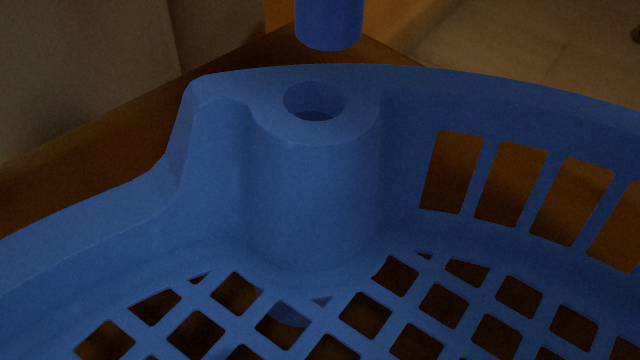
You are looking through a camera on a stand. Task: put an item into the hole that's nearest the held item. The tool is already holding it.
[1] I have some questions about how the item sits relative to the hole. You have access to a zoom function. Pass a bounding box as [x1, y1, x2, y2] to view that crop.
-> [240, 0, 400, 160]
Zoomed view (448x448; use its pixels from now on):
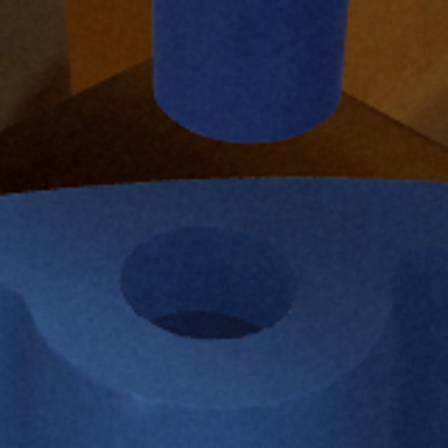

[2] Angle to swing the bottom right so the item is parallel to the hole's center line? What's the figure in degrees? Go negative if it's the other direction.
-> -3

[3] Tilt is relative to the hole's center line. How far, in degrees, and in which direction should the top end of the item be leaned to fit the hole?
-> 3° to the right

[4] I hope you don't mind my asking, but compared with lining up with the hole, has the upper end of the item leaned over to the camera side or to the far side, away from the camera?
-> Far side

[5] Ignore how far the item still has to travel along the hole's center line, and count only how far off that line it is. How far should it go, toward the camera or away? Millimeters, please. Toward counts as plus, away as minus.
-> +1.3 mm

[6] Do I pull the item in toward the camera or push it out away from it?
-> Pull it in toward the camera, 1.3 mm.
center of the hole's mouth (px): (208, 280)
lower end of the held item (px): (247, 99)
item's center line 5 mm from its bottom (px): (248, 51)
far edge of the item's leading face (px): (250, 53)
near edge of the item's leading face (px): (243, 149)
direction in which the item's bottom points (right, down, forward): [-0.02, 0.71, 0.70]
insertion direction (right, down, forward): [-0.06, 0.68, 0.73]
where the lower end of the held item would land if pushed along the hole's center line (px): (232, 274)
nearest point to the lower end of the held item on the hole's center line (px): (220, 104)
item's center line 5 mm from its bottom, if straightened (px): (251, 52)
